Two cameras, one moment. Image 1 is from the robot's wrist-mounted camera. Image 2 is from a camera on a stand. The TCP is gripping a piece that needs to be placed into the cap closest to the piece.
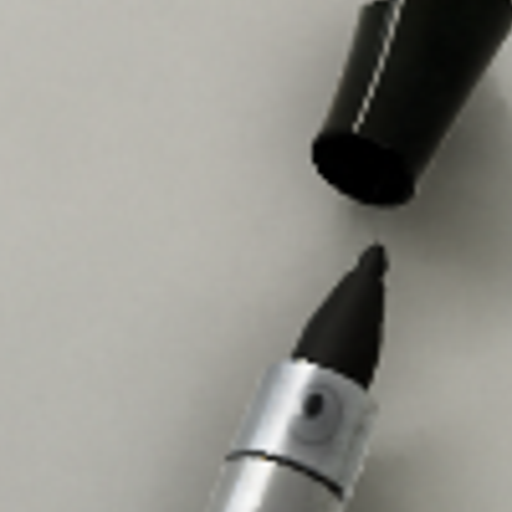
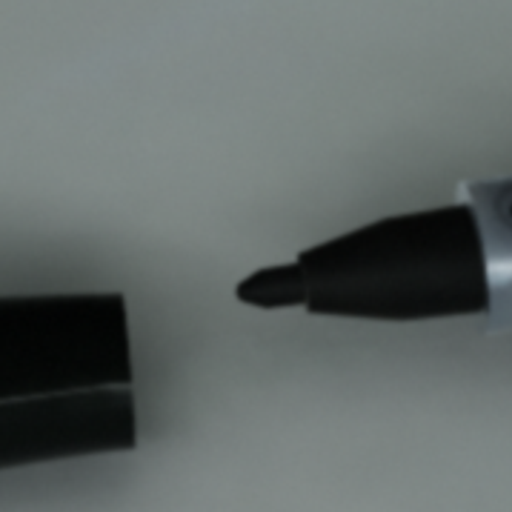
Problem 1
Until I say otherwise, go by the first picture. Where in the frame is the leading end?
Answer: (380, 244)
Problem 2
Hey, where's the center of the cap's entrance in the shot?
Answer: (362, 169)
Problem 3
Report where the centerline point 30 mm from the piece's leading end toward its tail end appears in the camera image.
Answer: (303, 439)
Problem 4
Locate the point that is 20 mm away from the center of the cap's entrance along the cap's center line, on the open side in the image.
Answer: (302, 278)
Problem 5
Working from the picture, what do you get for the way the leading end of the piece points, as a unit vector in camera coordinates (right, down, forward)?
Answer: [0.35, -0.88, 0.33]
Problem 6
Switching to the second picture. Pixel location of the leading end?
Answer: (235, 293)
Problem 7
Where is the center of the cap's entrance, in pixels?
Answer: (128, 371)
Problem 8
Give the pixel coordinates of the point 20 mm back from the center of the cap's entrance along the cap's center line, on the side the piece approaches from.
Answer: (331, 355)
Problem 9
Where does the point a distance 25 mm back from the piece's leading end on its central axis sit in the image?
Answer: (483, 256)
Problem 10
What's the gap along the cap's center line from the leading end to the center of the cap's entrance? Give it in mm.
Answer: 11 mm
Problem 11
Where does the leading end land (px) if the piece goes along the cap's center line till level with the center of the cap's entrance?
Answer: (122, 301)
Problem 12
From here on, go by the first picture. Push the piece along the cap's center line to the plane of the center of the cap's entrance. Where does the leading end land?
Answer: (411, 183)
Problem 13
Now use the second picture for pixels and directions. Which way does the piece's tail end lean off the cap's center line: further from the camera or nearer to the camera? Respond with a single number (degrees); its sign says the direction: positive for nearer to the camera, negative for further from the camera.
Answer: -3
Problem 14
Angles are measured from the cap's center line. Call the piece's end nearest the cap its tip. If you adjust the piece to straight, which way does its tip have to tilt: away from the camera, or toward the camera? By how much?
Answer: Away from the camera, 3 degrees
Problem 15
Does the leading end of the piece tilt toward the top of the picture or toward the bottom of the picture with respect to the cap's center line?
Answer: down
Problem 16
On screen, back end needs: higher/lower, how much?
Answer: Lower, 4°
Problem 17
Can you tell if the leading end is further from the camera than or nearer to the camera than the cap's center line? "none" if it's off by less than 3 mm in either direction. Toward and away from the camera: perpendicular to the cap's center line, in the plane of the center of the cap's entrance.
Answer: none
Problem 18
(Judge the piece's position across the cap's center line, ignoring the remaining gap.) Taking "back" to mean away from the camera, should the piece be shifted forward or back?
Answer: forward
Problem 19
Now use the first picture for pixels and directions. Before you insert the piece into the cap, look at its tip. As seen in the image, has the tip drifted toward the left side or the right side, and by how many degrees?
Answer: The left side, 5 degrees
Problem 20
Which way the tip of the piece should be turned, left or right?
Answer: It should be turned to the right.
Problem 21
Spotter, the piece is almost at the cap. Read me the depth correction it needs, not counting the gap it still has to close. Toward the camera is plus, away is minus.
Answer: -2 mm
